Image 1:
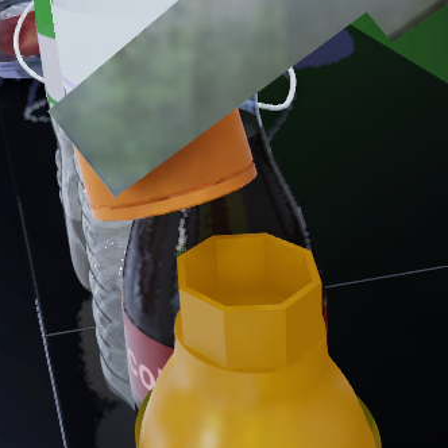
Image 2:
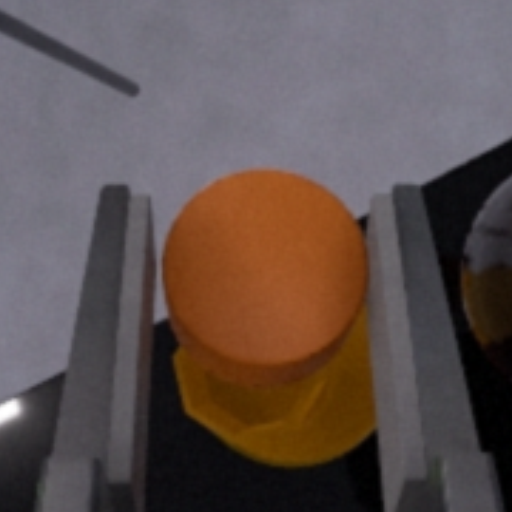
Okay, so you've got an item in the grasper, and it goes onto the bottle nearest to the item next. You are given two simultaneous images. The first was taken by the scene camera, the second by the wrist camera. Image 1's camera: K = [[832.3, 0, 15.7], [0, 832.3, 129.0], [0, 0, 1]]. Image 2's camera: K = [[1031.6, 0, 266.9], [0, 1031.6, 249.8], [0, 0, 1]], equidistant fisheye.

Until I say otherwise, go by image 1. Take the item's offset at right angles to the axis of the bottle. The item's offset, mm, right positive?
-12.5 mm
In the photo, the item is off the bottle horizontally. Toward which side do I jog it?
The right side
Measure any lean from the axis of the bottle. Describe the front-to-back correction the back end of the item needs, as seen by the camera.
Leaning toward the camera
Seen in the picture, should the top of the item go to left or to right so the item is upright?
right
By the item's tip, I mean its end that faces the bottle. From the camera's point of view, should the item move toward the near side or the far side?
Toward the near side.
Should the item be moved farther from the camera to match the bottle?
No
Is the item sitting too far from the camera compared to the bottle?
Yes
